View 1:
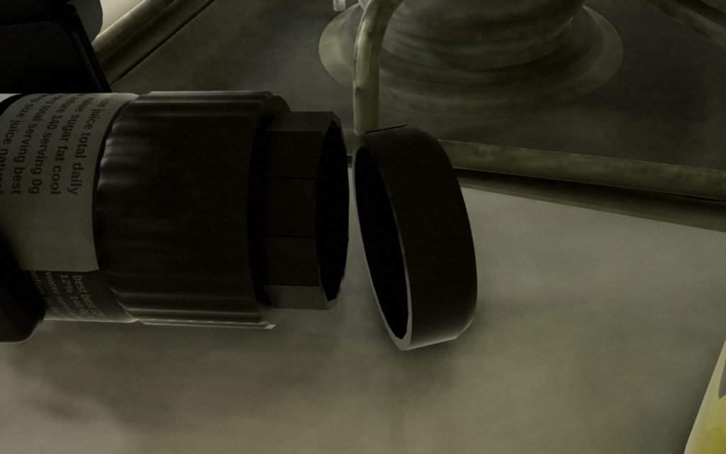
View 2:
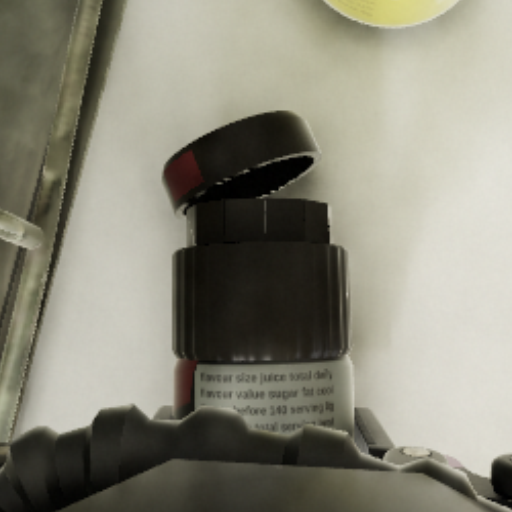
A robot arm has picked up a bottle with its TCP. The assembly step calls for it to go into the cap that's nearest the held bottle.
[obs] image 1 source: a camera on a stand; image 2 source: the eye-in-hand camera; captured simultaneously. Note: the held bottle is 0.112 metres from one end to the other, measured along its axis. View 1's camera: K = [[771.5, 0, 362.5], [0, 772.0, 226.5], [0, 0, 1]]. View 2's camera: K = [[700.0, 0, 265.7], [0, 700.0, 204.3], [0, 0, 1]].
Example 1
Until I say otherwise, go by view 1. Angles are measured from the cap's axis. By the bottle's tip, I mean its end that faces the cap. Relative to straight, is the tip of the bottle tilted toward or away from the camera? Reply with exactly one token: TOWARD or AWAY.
TOWARD

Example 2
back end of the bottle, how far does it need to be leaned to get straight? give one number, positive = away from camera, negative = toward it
-18°

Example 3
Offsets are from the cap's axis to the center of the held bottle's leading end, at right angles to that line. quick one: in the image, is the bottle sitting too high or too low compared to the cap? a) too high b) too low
a

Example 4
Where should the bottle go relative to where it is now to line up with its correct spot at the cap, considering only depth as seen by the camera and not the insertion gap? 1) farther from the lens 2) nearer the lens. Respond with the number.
1

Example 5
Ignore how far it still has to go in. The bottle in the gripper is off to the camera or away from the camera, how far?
To the camera, 6 mm.

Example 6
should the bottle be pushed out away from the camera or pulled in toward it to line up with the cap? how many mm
pushed out away from the camera, 6 mm

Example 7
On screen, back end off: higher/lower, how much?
Higher, 12°
